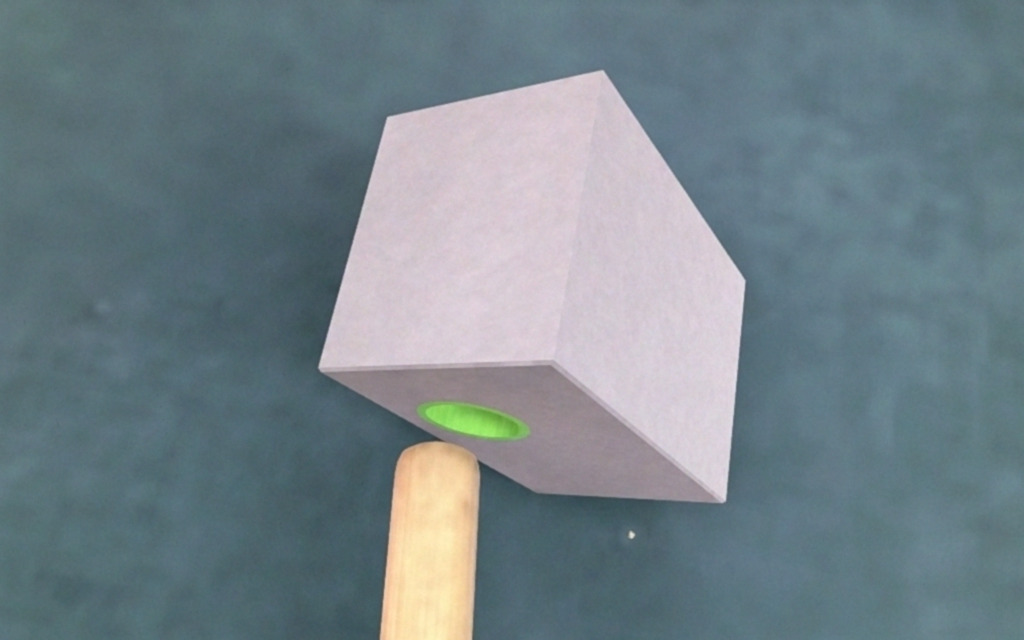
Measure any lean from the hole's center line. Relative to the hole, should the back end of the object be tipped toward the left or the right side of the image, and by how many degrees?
Toward the left side, 7.2 degrees

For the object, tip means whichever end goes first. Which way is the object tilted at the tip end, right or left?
Left

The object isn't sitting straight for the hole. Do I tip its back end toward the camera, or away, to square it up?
Away

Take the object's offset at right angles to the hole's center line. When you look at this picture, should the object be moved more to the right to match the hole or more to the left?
right
